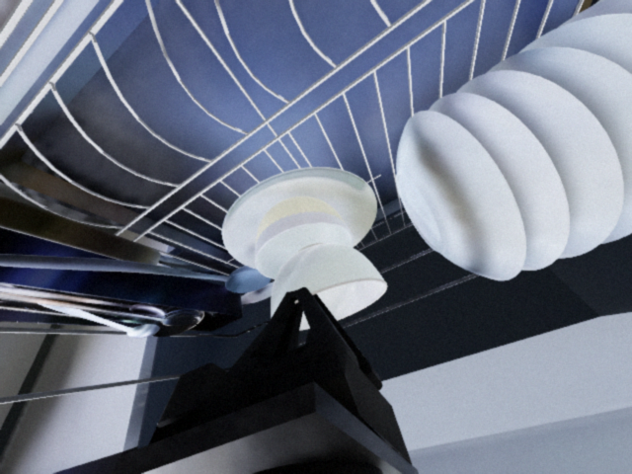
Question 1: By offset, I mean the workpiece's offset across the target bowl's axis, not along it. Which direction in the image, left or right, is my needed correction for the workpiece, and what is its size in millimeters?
Left, 7.3 mm
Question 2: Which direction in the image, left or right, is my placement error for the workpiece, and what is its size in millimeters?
Right, 7.3 mm
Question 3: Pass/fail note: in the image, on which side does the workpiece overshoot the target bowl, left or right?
Right
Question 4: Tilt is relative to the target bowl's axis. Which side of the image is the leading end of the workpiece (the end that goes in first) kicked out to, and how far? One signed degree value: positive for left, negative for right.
2°
